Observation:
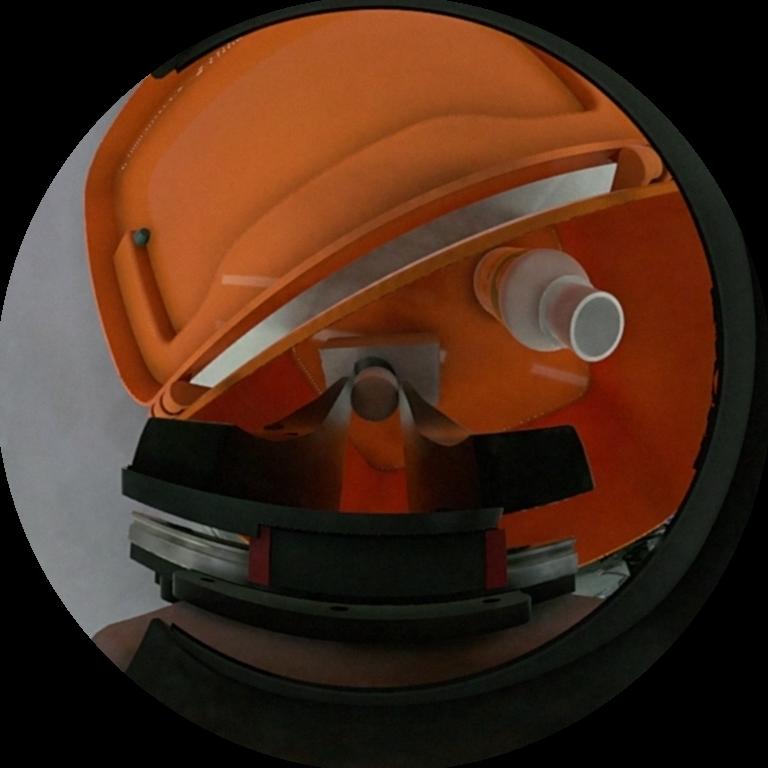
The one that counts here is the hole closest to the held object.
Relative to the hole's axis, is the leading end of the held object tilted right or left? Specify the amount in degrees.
2° left

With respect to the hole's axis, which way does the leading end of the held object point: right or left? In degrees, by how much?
2° left

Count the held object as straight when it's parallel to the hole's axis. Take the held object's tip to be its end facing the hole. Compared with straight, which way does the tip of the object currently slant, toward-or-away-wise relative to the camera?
Away from the camera

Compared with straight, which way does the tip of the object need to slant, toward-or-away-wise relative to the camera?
Toward the camera

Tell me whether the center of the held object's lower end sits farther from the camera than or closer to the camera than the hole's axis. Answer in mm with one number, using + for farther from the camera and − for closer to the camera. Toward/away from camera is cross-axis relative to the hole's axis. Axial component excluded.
4.1

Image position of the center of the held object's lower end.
(375, 388)

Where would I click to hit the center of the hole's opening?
(372, 377)

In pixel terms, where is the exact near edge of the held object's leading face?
(381, 367)

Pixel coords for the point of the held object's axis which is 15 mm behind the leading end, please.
(374, 397)

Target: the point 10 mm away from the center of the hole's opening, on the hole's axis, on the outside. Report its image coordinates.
(370, 385)

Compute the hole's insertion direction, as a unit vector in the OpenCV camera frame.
[0.11, -0.48, 0.87]

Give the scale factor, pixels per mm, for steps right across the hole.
1.6

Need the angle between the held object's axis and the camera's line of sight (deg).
18

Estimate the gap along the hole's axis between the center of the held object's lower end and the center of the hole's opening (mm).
5.1

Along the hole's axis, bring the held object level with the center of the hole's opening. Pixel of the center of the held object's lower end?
(376, 384)
